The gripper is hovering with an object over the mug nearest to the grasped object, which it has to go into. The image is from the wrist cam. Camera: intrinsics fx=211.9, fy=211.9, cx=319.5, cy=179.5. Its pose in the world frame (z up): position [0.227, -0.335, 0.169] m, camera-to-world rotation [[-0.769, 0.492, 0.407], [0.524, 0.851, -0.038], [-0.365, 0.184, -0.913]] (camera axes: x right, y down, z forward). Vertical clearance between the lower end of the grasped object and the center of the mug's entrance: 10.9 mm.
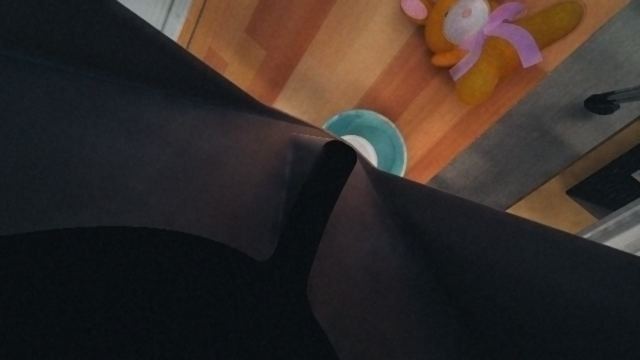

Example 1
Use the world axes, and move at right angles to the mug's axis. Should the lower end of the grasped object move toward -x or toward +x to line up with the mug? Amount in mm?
0.0 mm
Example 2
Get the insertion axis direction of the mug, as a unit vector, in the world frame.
[0.00, 0.00, -1.00]
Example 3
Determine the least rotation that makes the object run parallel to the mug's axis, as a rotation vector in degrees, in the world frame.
[1, -5, 0]
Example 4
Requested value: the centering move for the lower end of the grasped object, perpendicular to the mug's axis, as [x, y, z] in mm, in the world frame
[0.0, -0.2, 0.0]
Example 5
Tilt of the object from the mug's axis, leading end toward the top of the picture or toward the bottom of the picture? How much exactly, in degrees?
up, 3°
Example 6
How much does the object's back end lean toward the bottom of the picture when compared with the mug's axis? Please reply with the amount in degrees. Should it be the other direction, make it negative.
3
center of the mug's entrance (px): [355, 159]
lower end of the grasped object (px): [351, 161]
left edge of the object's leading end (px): [327, 160]
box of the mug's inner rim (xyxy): [313, 112, 403, 202]
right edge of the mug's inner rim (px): [403, 161]
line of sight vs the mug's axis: 13°
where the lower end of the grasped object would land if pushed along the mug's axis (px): [355, 159]
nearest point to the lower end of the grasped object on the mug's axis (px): [351, 161]
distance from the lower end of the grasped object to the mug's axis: 0.2 mm
